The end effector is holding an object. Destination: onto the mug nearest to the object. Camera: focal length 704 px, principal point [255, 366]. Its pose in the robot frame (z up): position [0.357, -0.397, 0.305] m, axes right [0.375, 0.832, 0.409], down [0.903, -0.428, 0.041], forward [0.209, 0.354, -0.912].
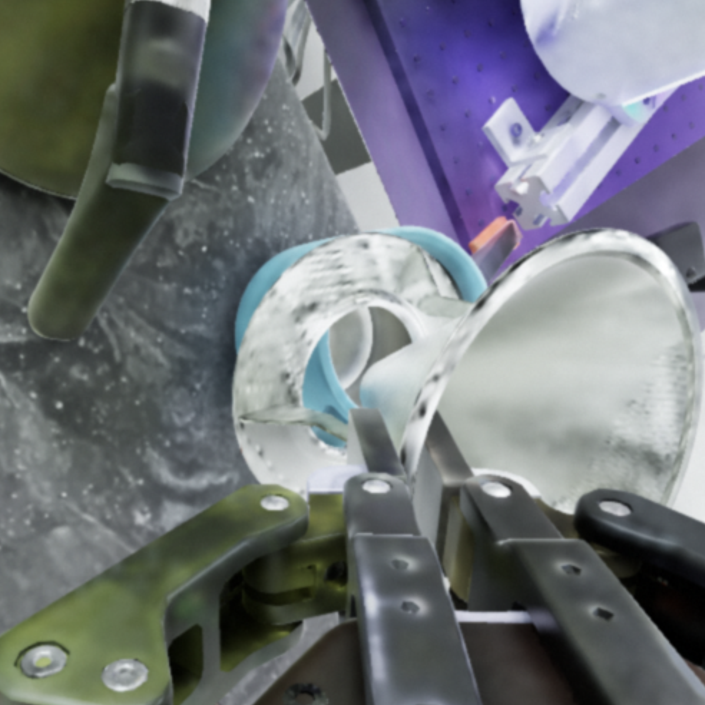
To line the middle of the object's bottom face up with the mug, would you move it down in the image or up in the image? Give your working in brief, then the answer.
Leading end at [358, 378], mug at [414, 334]
Gap along the axis ≈ 16.2 mm
Pushed straight on, it lands at [334, 375]
Its miss has a component of 44.9 px down in the image
Scale that way ≈ 2.71 px/mm
Offset = 44.9 / 2.71 = 16.6 mm
Answer: Up
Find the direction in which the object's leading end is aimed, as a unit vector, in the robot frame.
[-0.22, -0.02, -0.97]
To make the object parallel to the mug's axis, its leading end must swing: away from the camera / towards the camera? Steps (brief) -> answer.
Leading end at [358, 378]
50 mm back along its center line: [469, 421]
If it were straight, that would be at [457, 388]
The difference has a component of 16.8 px away from the camera
At about 2.85 px/mm, that's 16.8 / 2.85 = 5.9 mm
Its rear end leans asin(5.9 / 50) = 7° that way, so its leading end points towards the camera
Answer: Away
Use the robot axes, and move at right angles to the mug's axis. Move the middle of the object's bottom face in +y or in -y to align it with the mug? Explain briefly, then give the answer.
Move down in the image ≈ -16.6 mm, along [0.89, -0.45, 0.00]
Move away from the camera ≈ 34.3 mm, along [0.45, 0.89, 0.00]
y: -16.6 × -0.45 + 34.3 × 0.89 = 38.0 mm
Answer: +y
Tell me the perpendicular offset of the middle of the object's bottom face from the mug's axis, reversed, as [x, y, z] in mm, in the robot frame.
[0.8, 38.1, 0.0]
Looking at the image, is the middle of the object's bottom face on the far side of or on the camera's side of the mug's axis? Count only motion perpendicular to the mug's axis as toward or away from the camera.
Camera's side
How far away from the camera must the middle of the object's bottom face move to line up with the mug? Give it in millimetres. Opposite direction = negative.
34.3
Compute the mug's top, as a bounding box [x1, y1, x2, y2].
[320, 225, 497, 440]
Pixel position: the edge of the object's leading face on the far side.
[460, 377]
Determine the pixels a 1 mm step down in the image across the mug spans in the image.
2.6
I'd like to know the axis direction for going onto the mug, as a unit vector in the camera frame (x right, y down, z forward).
[-0.41, -0.04, 0.91]
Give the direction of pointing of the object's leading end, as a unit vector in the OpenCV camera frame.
[-0.50, -0.23, 0.84]
